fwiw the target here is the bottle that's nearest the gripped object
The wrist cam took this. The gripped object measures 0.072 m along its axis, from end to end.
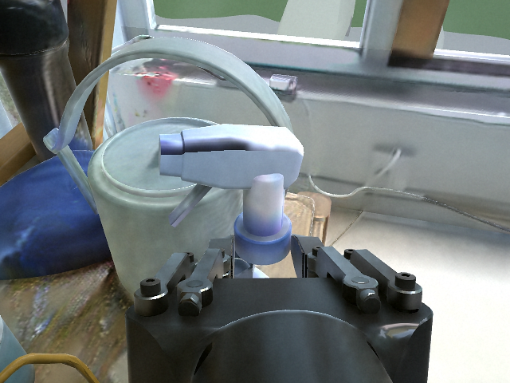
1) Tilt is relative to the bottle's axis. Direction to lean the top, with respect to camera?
Toward the camera.

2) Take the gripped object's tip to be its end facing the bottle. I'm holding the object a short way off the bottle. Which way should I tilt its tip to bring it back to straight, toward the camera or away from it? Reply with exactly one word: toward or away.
away

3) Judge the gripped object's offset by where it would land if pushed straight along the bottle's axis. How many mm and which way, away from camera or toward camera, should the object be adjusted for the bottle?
2 mm toward the camera.

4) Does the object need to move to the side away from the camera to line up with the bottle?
No
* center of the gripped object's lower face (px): (262, 245)
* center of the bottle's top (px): (232, 258)
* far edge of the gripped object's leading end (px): (261, 227)
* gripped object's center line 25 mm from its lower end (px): (263, 210)
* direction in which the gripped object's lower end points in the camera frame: [-0.01, 0.82, 0.57]
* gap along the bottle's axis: 10 mm
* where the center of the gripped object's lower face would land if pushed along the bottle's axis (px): (261, 256)
